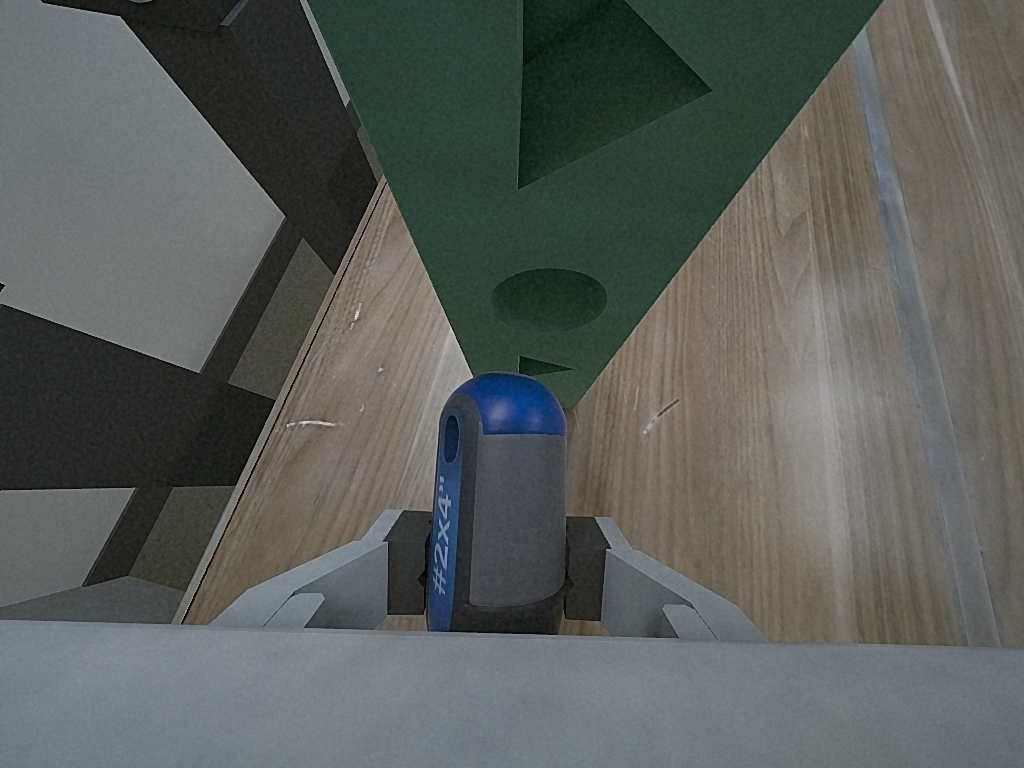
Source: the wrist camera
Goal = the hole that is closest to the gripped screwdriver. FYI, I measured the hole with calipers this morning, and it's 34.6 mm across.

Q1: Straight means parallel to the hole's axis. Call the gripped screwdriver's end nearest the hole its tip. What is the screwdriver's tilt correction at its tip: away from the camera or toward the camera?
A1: The tip needs 7° away from the camera.

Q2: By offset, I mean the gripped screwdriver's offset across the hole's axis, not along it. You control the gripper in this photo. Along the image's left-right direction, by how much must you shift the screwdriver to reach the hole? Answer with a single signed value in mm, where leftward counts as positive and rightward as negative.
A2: -11.4 mm

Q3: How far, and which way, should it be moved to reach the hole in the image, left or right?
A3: 11.4 mm right

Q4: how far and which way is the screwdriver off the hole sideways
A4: 11.4 mm left
